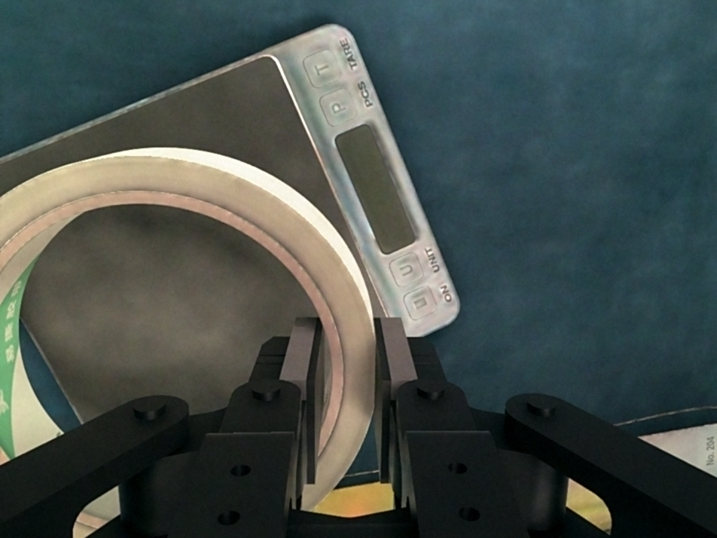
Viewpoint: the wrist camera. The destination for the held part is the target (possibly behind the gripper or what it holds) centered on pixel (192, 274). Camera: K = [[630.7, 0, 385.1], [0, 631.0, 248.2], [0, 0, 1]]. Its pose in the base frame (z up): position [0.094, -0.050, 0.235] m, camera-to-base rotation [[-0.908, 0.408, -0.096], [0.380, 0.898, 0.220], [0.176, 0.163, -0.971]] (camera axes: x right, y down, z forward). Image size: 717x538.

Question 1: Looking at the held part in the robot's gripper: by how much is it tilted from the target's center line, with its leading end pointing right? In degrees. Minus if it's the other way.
6.6
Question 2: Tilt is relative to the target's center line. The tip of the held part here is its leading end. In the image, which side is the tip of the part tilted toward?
Right
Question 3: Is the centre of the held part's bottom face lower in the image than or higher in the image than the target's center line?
Lower
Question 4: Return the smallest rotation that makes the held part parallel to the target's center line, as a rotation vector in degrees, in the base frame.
[1, -8, 0]
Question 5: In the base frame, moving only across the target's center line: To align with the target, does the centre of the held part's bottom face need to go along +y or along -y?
-y
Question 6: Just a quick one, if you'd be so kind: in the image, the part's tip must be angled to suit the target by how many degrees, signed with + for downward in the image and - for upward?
+4.0°
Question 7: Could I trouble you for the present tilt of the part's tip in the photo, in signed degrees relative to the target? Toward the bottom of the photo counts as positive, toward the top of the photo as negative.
-4.0°
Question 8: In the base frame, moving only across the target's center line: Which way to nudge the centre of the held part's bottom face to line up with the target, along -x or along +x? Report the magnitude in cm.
-x, 0.45 cm
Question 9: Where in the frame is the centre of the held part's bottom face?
[178, 342]
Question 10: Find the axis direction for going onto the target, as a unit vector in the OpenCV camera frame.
[-0.18, -0.16, 0.97]
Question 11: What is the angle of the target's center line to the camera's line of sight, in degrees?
13.4 degrees
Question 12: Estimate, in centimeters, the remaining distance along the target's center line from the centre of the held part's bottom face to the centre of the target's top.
Hard to tell when looking along the axis: probably 2.20 to 4.30 cm. A side view would help.
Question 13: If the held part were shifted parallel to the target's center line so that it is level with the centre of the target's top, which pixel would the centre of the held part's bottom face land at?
[193, 309]
